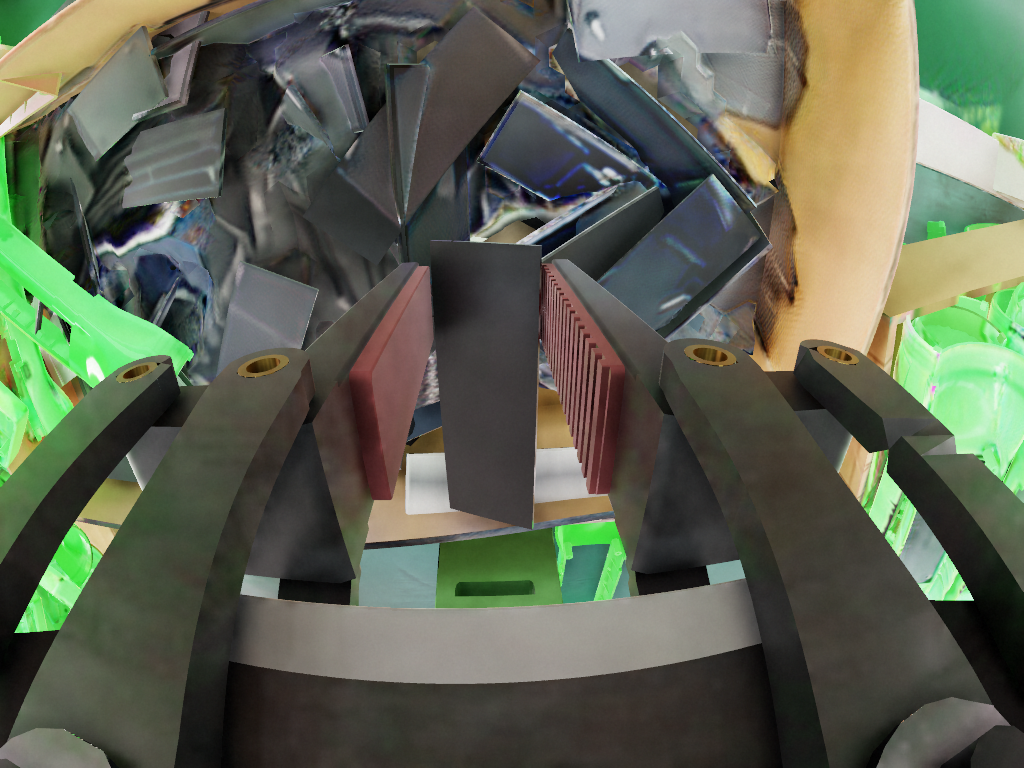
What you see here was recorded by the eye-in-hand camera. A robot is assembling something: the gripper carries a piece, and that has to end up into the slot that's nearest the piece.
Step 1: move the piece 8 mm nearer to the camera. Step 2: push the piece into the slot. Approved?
No. That move goes the wrong way. Swing the piece's tail end 5° nearer to the camera, pivoting on its leading end. Turn it 23° anticlockwise, as seen from its tail end. Shift the piece 8 mm further from the camera. Then slide it straight in.
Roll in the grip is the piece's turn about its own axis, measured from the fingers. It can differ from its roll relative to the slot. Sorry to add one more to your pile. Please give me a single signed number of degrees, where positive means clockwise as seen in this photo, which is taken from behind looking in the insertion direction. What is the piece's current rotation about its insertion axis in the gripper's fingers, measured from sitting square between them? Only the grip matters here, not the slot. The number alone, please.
24
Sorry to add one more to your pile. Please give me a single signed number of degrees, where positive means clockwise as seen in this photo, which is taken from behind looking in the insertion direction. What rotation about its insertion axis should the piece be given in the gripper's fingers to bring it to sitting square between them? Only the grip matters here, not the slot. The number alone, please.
-24
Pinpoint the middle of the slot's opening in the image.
[494, 588]
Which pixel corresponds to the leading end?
[491, 516]
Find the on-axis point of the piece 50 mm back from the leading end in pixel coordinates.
[487, 389]
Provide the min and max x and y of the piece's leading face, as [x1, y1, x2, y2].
[450, 503, 534, 529]
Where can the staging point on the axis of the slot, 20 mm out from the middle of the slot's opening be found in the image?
[493, 563]
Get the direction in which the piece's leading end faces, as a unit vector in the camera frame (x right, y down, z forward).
[0.00, 0.89, 0.45]
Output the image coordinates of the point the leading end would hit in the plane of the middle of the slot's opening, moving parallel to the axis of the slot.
[495, 603]
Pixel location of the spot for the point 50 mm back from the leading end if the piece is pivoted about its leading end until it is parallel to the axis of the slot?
[487, 397]
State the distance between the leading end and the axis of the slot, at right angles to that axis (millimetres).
8 mm
